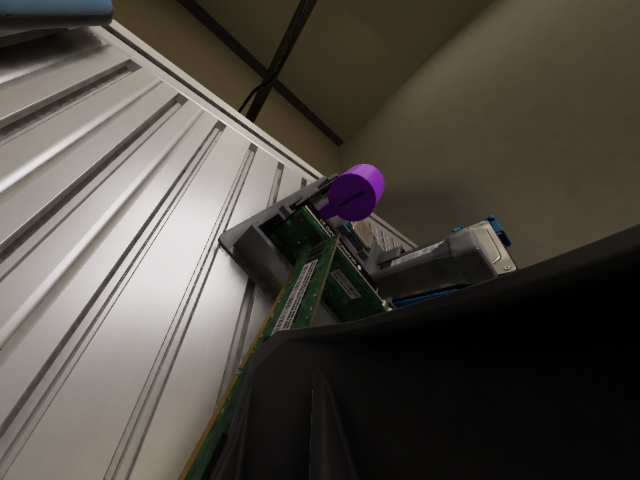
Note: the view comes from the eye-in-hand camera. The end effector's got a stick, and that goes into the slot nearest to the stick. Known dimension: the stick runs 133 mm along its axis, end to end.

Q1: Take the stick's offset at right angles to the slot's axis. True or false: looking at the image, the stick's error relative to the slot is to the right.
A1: True
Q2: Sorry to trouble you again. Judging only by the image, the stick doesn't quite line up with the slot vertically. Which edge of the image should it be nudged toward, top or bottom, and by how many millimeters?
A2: Bottom, 2.8 mm
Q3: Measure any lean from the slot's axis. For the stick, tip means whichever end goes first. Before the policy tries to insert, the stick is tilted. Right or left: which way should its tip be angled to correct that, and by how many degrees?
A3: Right, 11 degrees
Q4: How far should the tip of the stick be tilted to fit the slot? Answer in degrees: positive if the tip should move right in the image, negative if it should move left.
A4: +11°
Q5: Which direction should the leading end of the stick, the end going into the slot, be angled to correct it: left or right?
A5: right
